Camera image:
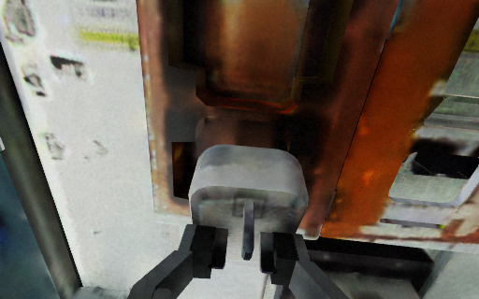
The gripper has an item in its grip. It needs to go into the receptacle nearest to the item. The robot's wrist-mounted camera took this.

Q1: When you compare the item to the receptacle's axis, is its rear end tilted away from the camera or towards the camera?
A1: Away

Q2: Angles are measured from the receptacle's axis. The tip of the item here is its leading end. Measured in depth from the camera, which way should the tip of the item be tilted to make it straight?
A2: Away from the camera

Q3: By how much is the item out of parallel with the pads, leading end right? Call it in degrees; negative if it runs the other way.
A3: 0

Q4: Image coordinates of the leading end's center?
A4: (244, 191)

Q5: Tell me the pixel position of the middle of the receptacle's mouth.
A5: (237, 178)

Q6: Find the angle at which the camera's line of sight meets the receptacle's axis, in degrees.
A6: 33

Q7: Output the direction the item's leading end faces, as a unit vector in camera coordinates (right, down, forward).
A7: [0.05, -0.64, 0.76]

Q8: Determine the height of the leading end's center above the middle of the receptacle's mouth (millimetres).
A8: 15.4

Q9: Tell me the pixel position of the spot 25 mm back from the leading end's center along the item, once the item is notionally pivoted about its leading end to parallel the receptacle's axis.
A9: (243, 219)

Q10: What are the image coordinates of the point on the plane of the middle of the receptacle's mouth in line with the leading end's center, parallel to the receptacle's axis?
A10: (245, 178)

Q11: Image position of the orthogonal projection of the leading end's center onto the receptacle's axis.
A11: (236, 191)

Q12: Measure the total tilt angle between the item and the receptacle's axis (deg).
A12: 15
